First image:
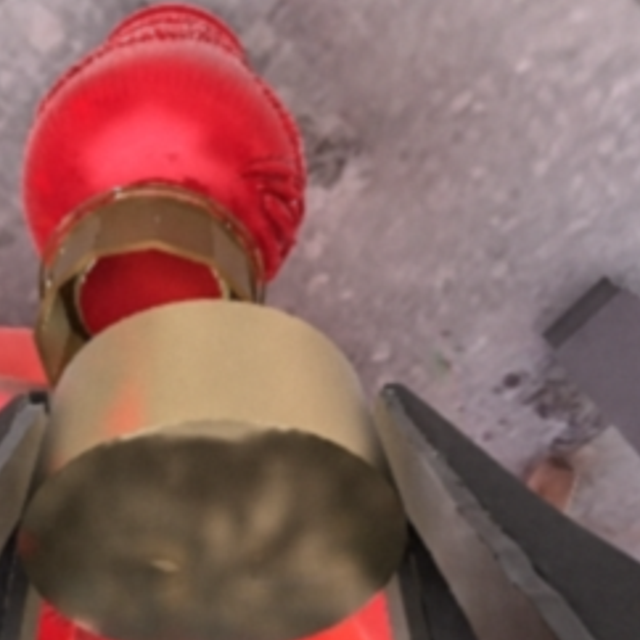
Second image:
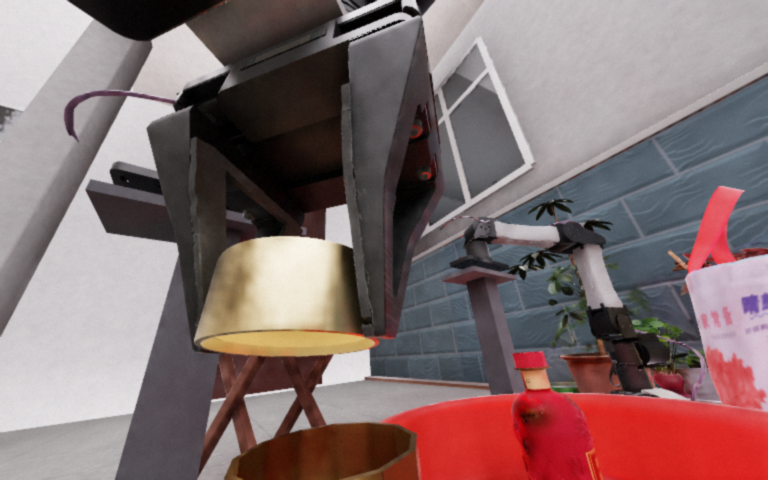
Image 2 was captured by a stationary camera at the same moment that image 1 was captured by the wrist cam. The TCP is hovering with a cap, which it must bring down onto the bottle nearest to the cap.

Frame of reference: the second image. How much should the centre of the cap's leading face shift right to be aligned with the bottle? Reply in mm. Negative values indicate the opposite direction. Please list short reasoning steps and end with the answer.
Leading end at x=295, y=347, bottle at x=329, y=445
Gap along the axis ≈ 22.0 mm
Pushed straight on, it lands at x=289, y=445
Its miss has a component of 40.5 px left
Scale that way ≈ 4.43 px/mm
Offset = 40.5 / 4.43 = 9.1 mm
Final answer: 9.1
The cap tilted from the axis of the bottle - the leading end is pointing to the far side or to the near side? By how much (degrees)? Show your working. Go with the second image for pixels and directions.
Leading end at x=295, y=347
20 mm back along its center line: x=304, y=280
If it were straight, that would be at x=299, y=278
The difference has a component of 1.7 px to the far side
At about 0.88 px/mm, that's 1.7 / 0.88 = 1.9 mm
Its rear end leans asin(1.9 / 20) = 5° that way, so its leading end points to the near side
Final answer: near side, 5°
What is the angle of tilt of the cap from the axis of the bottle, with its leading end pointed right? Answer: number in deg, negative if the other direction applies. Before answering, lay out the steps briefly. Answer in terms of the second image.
Leading end at x=295, y=347
20 mm back along its center line: x=304, y=280
If it were straight, that would be at x=299, y=278
The difference has a component of 3.9 px right
At about 3.3 px/mm, that's 3.9 / 3.3 = 1.2 mm
Its rear end leans asin(1.2 / 20) = 3° that way, so its leading end points left
Final answer: -3
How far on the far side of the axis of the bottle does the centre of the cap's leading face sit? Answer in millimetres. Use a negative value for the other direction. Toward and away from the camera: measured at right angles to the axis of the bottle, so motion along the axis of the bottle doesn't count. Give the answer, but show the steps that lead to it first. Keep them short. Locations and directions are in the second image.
The second image: leading end at x=295, y=347, bottle at x=329, y=445
The first image: leading end at x=208, y=421, bottle at x=148, y=343
Let g be the gap along the axis, d the offset away from the second image's camera, and s the offset to the right in the second image
s ≈ -9.1 mm
In the second image it looks 22.5 mm out along the axis: 0.97 g + 0.25 d + 0.02 s = 22.5
In the first image it looks 10.4 mm across the axis (right is positive): 0.64 d - 0.77 s = 10.4
Solving: g = 22.0 mm, d = 5.3 mm
Final answer: 5.3
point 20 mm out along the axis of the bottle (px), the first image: x=140, y=416
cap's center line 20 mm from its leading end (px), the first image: x=212, y=541
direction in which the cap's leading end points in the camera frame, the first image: [-0.02, -0.51, 0.86]
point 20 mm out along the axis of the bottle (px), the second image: x=329, y=351
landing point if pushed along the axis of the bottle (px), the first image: x=205, y=340
